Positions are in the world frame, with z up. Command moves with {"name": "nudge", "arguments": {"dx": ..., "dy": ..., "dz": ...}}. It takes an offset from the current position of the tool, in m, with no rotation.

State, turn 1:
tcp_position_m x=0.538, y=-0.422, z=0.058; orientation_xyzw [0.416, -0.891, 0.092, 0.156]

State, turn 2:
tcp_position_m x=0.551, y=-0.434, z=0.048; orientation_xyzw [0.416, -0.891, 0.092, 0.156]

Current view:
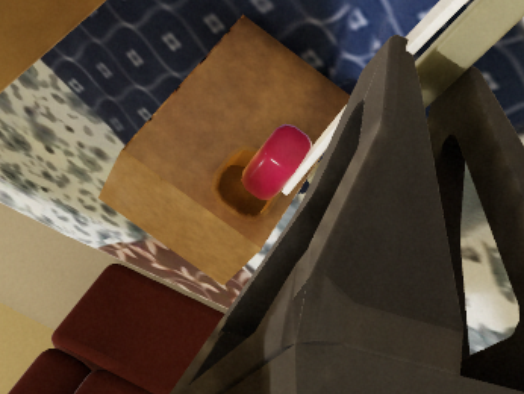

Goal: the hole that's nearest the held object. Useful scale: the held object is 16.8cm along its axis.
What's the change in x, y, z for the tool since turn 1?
x=0.013, y=-0.012, z=-0.010

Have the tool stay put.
{"name": "nudge", "arguments": {"dx": 0.000, "dy": 0.000, "dz": 0.000}}

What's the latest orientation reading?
[0.416, -0.891, 0.092, 0.156]
